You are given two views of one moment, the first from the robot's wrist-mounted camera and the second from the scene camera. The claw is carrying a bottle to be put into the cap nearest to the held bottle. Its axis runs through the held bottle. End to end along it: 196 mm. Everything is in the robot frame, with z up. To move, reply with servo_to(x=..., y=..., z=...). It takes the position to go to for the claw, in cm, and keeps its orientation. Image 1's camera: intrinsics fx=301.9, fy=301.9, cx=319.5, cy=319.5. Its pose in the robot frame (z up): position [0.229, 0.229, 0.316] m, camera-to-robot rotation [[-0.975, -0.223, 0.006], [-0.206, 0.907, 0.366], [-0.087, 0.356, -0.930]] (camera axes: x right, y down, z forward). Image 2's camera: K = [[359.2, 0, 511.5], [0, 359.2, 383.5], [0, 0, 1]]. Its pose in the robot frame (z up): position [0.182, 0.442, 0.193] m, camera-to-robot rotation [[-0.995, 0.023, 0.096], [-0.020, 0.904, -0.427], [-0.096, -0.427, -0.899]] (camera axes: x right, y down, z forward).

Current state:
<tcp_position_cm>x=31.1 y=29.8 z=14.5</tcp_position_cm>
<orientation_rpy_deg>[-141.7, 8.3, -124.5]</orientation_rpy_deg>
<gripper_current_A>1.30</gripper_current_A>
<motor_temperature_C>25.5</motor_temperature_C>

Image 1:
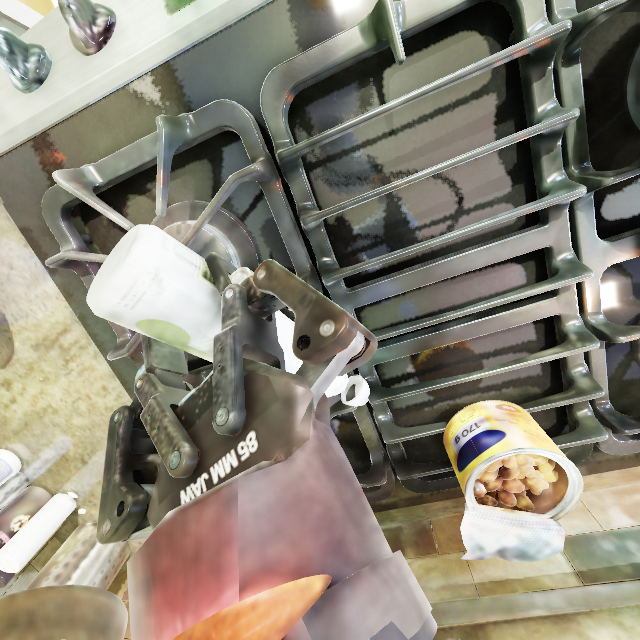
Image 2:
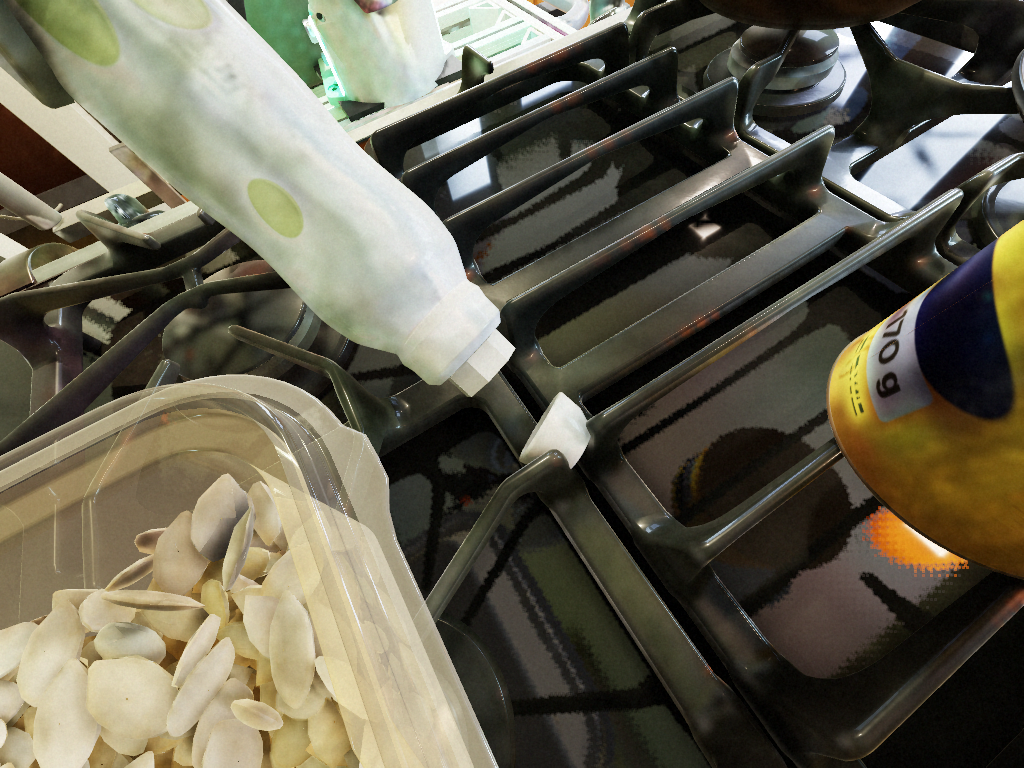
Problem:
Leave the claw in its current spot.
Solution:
servo_to(x=31.1, y=29.8, z=14.5)
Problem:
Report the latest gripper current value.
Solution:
1.30 A
